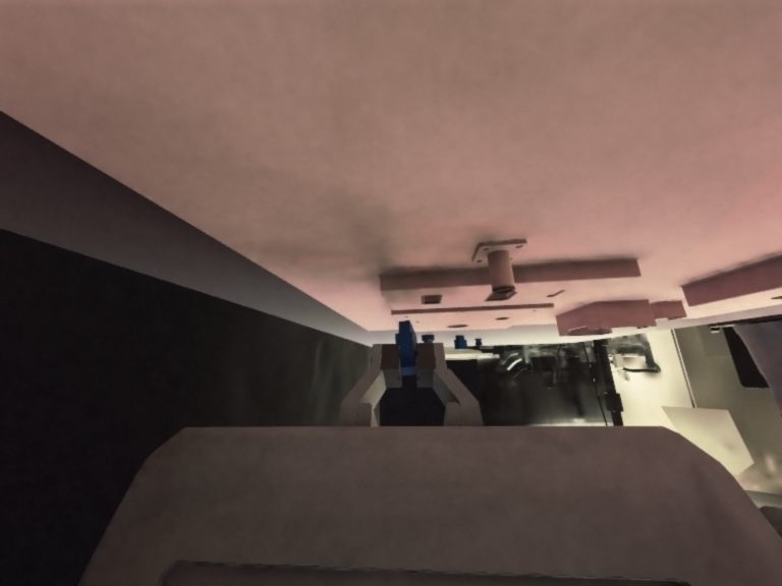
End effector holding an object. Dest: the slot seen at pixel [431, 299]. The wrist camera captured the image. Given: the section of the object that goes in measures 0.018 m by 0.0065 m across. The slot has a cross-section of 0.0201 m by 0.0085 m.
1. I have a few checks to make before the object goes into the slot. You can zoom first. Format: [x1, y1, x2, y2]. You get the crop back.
[360, 290, 480, 410]
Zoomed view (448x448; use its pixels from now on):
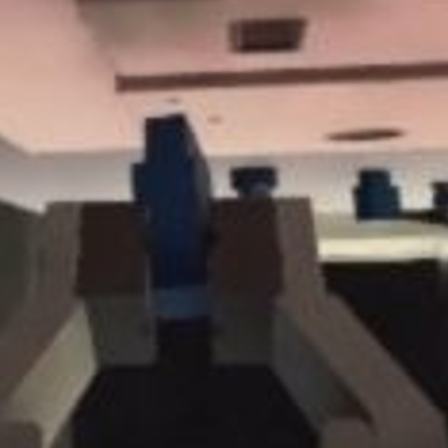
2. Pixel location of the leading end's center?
[179, 147]
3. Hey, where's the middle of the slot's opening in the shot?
[267, 37]
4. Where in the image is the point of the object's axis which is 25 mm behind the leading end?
[183, 298]
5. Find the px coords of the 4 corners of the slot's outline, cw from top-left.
[238, 22], [300, 19], [293, 50], [239, 52]
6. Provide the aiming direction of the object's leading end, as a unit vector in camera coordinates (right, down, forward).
[0.02, -0.75, 0.66]
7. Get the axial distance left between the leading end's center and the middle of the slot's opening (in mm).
14.8 mm
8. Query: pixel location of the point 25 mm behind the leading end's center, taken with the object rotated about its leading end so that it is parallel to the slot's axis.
[185, 314]
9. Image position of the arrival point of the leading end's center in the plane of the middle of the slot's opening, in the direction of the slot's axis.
[175, 54]
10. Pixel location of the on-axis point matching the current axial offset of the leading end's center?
[274, 136]
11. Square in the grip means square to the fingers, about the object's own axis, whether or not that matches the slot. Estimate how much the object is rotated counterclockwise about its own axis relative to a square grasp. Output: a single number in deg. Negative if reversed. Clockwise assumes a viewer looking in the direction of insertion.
12.3
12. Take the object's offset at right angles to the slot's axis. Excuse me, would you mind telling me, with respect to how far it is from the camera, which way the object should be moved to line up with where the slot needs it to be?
Nearer the camera
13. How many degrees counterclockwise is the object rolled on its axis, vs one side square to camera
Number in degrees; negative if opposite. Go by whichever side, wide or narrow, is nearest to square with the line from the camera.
13.4
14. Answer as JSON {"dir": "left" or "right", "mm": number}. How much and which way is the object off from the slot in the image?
{"dir": "left", "mm": 14.2}
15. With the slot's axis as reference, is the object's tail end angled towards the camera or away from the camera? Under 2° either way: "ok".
towards
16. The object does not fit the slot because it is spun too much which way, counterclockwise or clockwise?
counterclockwise
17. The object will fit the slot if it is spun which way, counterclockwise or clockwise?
clockwise
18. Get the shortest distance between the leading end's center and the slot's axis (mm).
16.8 mm
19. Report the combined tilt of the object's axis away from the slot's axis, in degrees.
26.4°
